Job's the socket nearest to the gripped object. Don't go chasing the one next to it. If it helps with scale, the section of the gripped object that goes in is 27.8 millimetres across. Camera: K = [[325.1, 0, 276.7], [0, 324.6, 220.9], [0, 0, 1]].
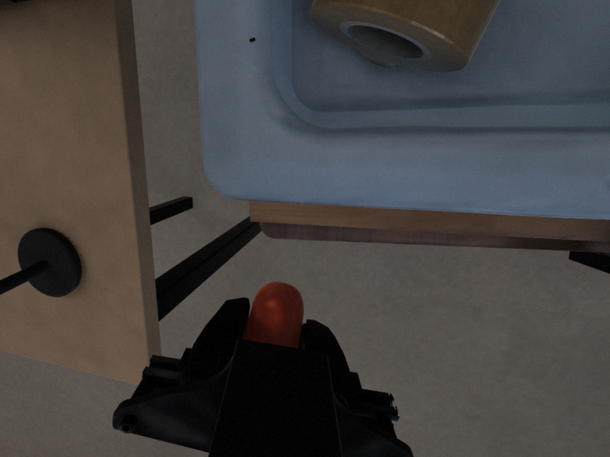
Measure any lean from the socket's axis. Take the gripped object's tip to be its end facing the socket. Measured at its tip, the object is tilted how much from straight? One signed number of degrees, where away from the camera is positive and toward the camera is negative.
+22.3°
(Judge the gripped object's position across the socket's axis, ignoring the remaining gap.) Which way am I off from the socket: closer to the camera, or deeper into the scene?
Deeper into the scene.
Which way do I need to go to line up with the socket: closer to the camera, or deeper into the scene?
Closer to the camera.
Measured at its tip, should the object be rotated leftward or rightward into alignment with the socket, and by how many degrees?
Rightward, 12.2°
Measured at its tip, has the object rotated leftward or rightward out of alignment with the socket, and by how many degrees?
Leftward, 12.2°
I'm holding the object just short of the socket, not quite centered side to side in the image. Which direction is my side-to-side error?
Leftward.
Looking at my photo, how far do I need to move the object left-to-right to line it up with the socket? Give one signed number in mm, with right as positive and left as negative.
+1.0 mm
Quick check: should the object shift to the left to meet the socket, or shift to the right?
It should shift to the right.
